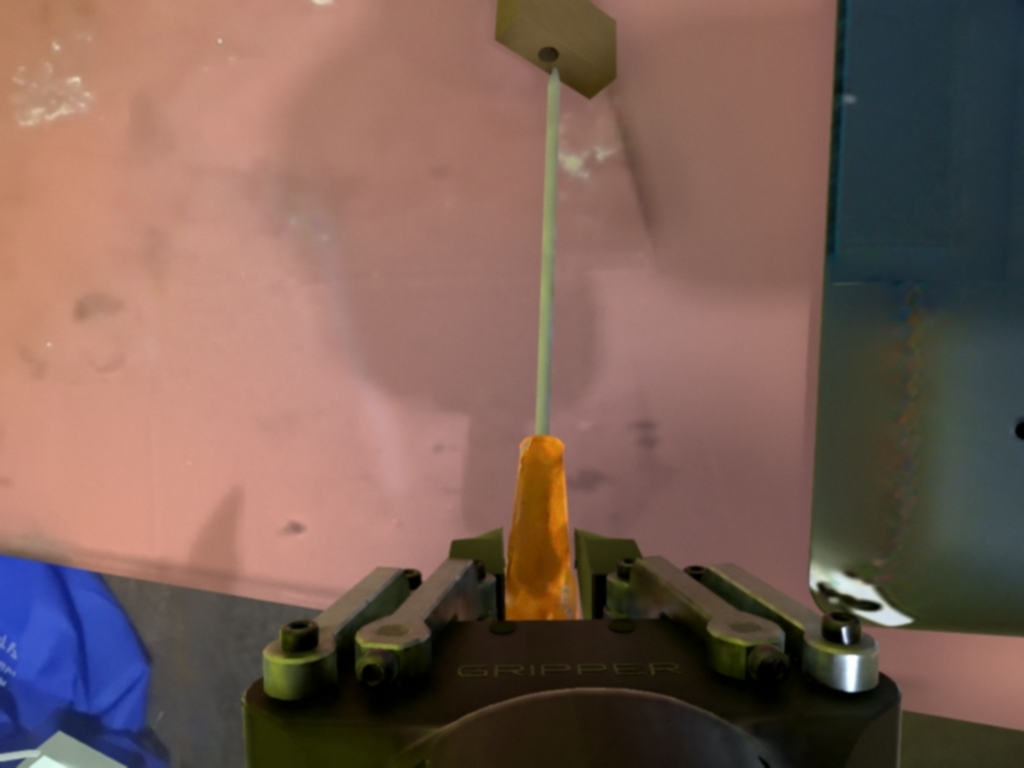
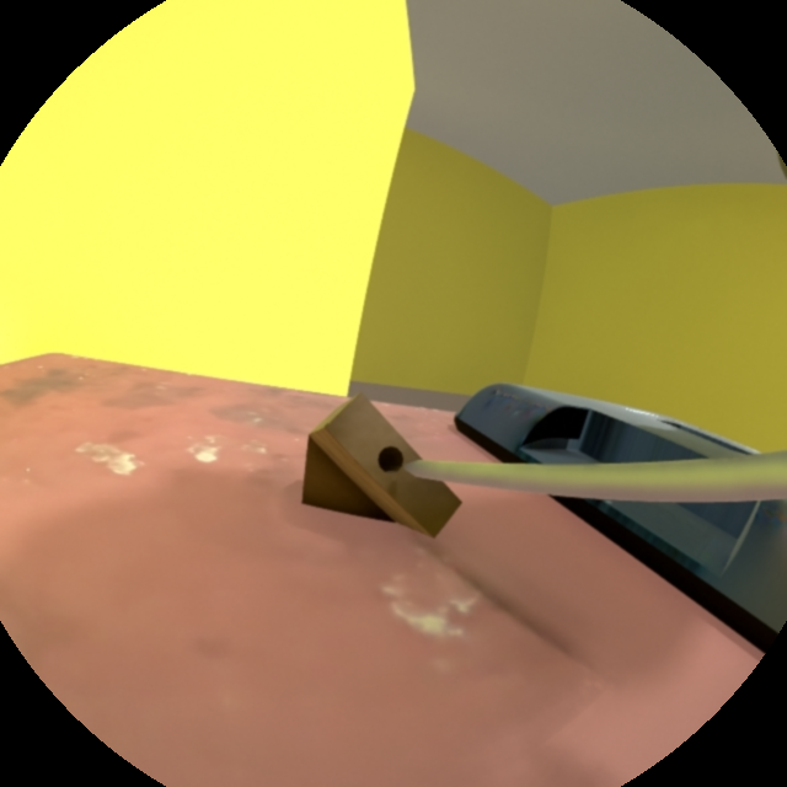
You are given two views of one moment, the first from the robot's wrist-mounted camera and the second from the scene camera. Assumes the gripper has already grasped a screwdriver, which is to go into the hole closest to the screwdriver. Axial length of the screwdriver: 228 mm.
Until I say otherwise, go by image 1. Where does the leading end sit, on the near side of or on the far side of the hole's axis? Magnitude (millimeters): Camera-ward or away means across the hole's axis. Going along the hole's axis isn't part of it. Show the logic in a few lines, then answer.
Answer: Image 1: leading end at (554, 69), hole at (548, 54)
Image 2: leading end at (406, 467), hole at (390, 459)
Let g be the gap along the axis, d the offset away from image 1's camera, and s the offset to the right in image 1
s ≈ 2.5 mm
In image 1 it looks 4.7 mm out along the axis: 0.7 g + 0.72 d = 4.7
In image 2 it looks 1.8 mm across the axis (down is positive): 1.0 d + 0.09 s = 1.8
Solving: g = 5.1 mm, d = 1.6 mm
Answer: 1.6 mm to the far side
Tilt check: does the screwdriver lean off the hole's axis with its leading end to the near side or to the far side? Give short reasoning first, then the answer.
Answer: If it were straight, the screwdriver would be seen about 45° from end-on
It's seen about 47° from end-on
Its back end leans 47 - 45 = 2° to the far side, so its leading end points to the near side
Answer: near side
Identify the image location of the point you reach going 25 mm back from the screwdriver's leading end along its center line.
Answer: (552, 126)
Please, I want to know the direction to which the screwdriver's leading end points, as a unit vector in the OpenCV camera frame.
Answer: [0.05, -0.93, 0.38]
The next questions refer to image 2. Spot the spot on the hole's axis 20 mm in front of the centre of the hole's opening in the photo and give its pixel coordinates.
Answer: (427, 460)
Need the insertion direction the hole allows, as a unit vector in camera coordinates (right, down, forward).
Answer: [-0.39, 0.19, 0.90]
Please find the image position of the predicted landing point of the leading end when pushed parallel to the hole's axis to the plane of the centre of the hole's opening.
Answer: (398, 466)
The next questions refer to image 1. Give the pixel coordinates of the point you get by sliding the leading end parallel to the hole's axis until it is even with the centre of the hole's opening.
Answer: (555, 58)
